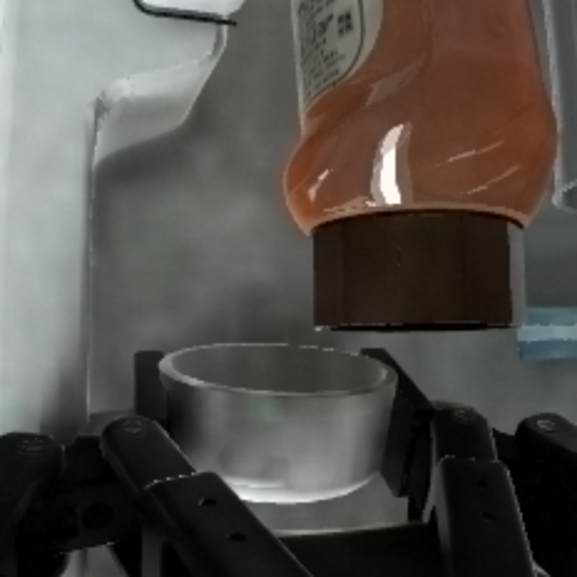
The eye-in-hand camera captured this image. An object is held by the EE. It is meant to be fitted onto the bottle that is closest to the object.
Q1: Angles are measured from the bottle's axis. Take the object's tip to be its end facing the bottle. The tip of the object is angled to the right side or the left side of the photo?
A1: It is angled to the right side.
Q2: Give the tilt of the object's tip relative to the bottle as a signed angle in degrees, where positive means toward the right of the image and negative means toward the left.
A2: +3°
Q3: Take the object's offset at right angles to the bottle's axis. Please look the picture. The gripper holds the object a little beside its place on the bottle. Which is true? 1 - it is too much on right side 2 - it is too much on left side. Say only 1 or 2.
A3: 2
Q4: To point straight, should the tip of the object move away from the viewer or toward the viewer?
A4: away
